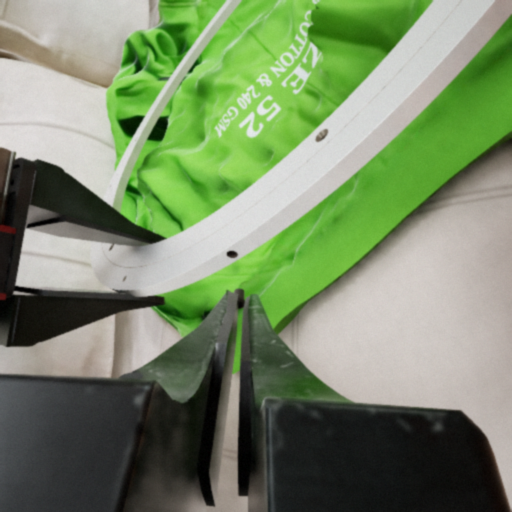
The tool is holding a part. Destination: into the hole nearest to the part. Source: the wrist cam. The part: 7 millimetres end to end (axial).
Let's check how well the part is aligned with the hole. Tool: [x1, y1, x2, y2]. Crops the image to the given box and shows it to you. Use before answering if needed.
[180, 230, 280, 330]
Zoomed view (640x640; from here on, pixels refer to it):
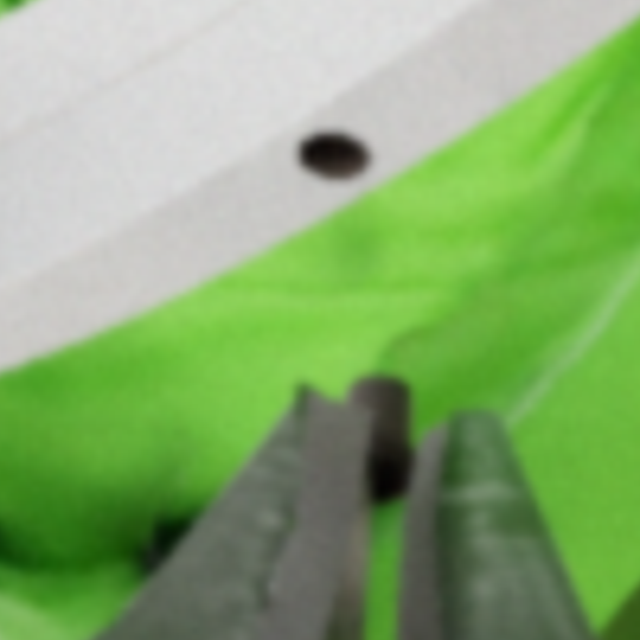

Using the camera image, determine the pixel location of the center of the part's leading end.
(379, 397)

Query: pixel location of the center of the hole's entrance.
(334, 156)

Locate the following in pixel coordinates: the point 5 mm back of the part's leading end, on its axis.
(378, 456)

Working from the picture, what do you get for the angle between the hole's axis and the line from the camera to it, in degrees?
50.5°

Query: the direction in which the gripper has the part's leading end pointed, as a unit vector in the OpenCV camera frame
[-0.02, -0.63, 0.77]

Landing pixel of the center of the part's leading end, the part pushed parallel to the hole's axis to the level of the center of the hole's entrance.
(391, 280)

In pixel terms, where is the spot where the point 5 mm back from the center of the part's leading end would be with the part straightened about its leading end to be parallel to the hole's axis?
(372, 466)

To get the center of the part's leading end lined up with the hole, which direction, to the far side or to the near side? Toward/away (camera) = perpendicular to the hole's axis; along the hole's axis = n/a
near side

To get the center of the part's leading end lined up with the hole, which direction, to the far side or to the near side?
near side

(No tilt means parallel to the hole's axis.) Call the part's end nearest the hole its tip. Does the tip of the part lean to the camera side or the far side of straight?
It leans to the far side, by 11.3°.

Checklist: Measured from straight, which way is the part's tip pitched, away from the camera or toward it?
The tip is pitched 11.3° away from the camera.
